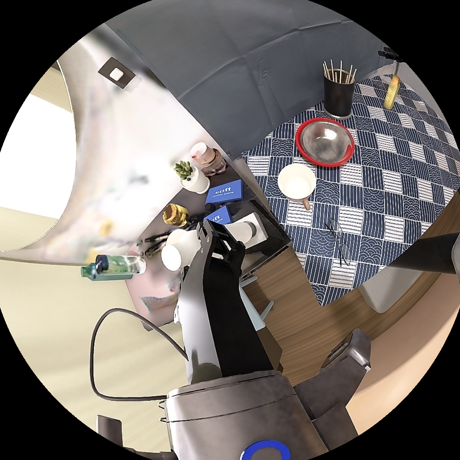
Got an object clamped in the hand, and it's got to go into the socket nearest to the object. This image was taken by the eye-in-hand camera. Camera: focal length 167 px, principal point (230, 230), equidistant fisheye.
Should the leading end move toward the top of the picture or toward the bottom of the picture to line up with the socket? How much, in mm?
Hard to tell from this view: probably between 3.0 mm down and 13.0 mm down. I'd look again from closer, or from another side.

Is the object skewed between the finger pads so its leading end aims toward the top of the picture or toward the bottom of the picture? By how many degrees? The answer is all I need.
up, 1 degree

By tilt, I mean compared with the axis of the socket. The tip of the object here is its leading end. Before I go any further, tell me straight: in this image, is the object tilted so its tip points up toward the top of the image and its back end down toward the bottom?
No

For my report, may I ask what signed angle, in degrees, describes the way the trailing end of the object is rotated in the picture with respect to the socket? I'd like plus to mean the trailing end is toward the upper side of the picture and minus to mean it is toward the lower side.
+3°
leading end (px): (241, 232)
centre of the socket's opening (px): (247, 230)
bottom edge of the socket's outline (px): (247, 239)
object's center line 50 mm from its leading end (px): (232, 235)
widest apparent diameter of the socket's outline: 19 px
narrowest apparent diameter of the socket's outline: 18 px
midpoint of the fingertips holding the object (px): (196, 246)
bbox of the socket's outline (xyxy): [238, 221, 256, 239]
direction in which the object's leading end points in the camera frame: [0.37, -0.10, 0.92]

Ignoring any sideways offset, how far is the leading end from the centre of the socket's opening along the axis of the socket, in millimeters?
Hard to tell when looking along the axis: roughly 31 to 71 mm. A look from the side would help.
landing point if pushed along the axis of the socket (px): (247, 228)
